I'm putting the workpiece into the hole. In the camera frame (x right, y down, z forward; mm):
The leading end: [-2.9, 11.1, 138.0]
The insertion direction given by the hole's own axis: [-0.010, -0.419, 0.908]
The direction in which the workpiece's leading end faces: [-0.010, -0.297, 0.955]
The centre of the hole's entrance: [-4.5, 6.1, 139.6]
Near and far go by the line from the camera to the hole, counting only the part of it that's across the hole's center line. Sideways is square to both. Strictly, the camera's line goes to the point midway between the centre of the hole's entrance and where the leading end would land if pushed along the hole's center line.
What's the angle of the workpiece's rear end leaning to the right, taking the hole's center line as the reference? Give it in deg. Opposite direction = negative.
-0.3

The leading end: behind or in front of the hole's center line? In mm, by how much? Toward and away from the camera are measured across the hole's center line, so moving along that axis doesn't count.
Behind, 3.8 mm

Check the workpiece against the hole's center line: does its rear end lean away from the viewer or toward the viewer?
Toward

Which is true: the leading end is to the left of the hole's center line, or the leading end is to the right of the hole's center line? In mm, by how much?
Right, 1.6 mm
